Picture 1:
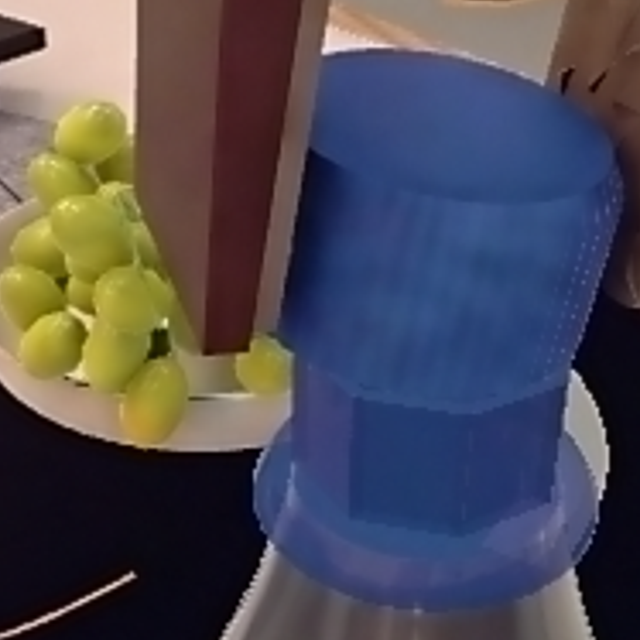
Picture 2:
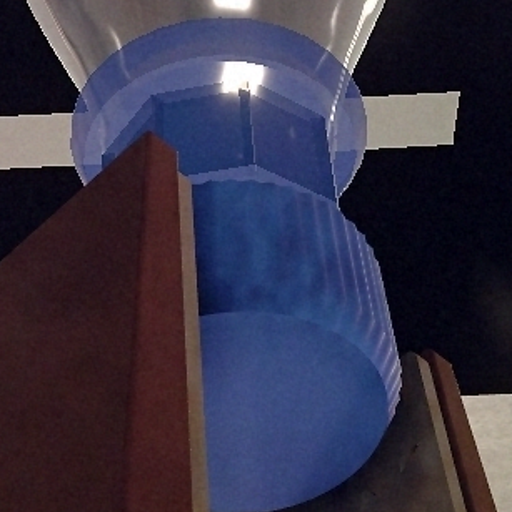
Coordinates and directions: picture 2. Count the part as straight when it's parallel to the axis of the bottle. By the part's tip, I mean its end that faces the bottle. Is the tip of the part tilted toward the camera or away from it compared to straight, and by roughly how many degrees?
Away from the camera, 8°

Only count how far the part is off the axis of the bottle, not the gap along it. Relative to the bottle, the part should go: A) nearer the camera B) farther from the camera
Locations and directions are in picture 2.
A
